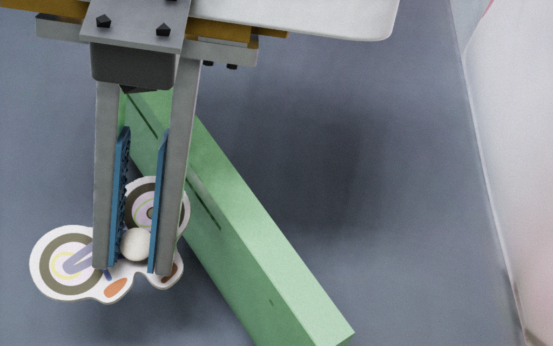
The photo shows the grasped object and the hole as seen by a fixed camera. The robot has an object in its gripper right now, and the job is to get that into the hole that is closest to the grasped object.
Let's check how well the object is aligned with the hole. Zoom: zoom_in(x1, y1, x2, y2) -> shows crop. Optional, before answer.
zoom_in(0, 26, 320, 346)
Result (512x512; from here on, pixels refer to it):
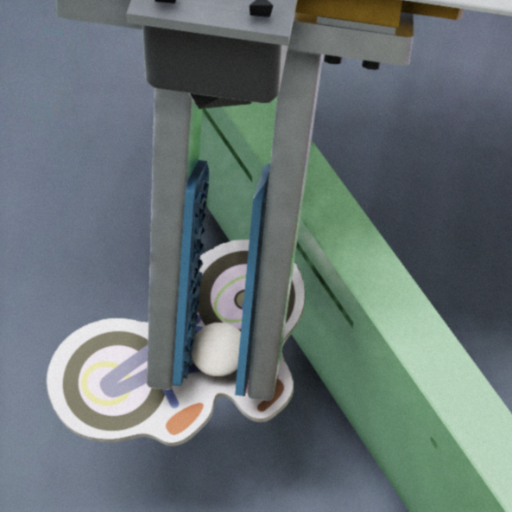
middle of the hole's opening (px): [323, 282]
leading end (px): [296, 266]
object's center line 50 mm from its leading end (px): [126, 361]
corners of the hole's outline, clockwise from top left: [294, 237], [353, 322], [353, 329], [294, 244]
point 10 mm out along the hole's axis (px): [290, 299]
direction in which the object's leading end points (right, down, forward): [0.82, -0.47, 0.31]
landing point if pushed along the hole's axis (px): [309, 259]
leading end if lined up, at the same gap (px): [310, 289]
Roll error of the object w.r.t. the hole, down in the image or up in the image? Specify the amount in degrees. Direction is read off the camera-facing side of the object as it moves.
down, 8°
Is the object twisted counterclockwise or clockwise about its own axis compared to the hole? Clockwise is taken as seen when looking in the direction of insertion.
clockwise
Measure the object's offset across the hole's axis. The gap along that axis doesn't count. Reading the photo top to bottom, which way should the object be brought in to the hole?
Toward the bottom
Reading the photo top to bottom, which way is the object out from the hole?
Toward the top
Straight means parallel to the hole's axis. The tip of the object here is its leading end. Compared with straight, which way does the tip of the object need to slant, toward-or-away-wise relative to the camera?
Away from the camera
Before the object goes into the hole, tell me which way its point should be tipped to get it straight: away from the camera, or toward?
Away
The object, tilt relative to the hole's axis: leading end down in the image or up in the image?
up
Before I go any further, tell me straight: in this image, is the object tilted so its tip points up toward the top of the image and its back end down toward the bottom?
Yes
